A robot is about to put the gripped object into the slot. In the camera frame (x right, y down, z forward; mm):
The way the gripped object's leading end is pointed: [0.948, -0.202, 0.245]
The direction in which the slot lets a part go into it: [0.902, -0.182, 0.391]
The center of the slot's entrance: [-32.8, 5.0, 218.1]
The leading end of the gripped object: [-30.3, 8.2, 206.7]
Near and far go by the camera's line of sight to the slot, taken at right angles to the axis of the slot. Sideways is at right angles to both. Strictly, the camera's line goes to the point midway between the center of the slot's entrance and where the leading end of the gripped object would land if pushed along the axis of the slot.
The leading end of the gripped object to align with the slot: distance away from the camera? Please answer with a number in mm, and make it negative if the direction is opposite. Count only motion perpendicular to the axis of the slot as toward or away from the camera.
11.2

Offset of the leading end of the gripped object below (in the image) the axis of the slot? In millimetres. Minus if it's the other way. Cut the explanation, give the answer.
3.6

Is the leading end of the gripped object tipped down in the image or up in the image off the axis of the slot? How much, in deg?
0.6 degrees up

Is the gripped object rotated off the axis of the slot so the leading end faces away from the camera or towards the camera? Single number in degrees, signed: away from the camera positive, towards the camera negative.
-8.8
